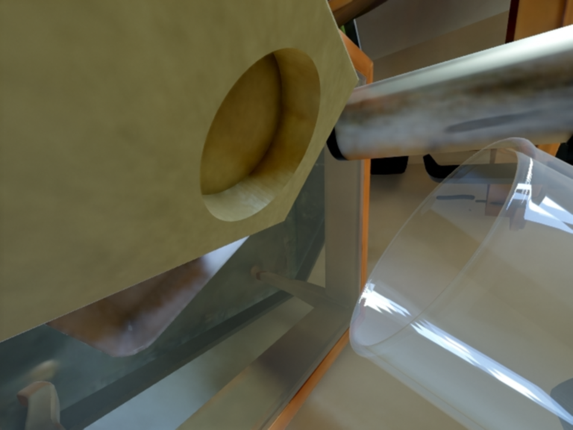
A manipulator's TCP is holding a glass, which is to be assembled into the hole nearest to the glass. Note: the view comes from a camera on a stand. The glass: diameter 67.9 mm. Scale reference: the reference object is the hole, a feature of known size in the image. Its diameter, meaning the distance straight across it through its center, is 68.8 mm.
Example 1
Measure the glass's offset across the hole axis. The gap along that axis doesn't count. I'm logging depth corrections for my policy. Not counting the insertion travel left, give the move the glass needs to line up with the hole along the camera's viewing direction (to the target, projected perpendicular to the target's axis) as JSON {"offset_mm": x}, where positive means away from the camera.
{"offset_mm": 6.5}
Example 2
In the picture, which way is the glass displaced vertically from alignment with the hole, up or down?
Down
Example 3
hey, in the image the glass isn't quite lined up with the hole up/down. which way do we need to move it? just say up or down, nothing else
up
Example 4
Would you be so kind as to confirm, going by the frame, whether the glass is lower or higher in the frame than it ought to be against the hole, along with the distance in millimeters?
Lower, 2.4 mm
